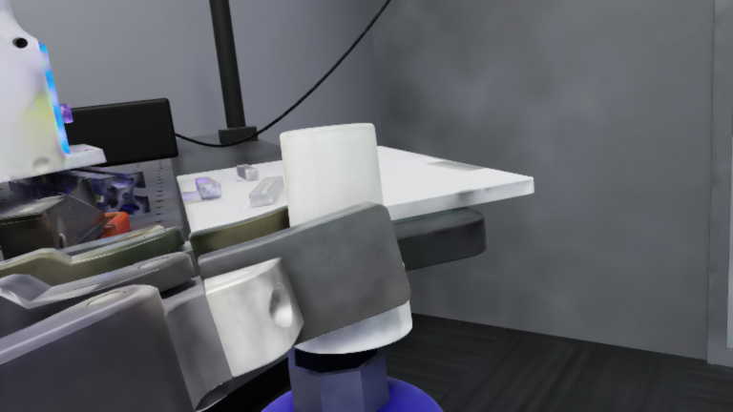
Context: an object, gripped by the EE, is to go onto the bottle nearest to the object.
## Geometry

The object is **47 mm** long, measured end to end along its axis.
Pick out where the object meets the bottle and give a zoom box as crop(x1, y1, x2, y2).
crop(160, 50, 520, 410)
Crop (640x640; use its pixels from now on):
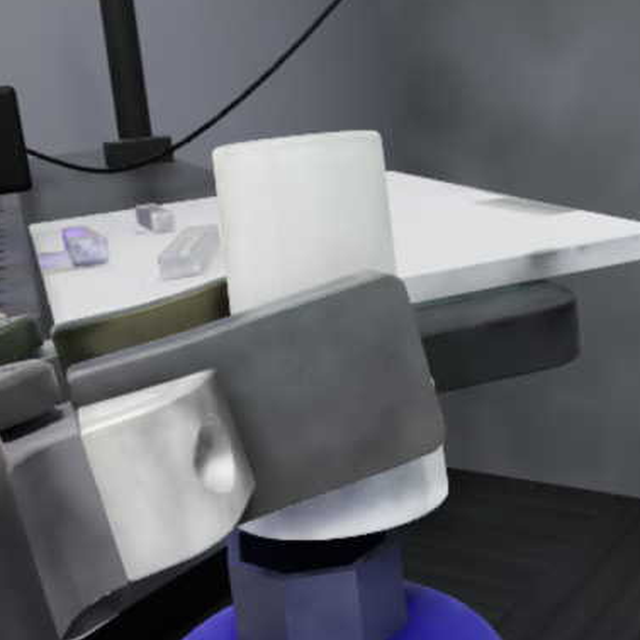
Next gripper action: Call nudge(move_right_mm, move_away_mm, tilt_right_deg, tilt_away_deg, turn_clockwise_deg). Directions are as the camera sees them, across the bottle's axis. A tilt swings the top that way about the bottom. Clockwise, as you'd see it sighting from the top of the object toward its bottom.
nudge(-4.0, -1.0, 0, -6, 0)
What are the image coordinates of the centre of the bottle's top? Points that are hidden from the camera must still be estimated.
(311, 536)
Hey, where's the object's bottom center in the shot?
(338, 501)
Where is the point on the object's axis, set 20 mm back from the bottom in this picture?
(321, 350)
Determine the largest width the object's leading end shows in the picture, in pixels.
222
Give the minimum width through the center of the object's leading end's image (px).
68
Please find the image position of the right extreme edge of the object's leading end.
(448, 487)
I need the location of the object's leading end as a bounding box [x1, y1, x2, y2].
[228, 468, 448, 541]
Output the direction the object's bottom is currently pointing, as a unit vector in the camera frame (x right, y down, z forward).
[0.11, 0.99, 0.09]
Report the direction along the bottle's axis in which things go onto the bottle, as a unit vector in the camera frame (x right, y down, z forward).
[0.10, 0.98, 0.20]
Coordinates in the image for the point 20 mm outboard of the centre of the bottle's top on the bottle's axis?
(294, 389)
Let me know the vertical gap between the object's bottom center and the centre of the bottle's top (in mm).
3.9
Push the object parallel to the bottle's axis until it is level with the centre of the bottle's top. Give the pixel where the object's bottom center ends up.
(341, 528)
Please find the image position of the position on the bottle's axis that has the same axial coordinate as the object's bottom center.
(308, 508)
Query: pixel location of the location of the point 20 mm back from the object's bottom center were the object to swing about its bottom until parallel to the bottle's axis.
(322, 353)
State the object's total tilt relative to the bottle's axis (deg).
6
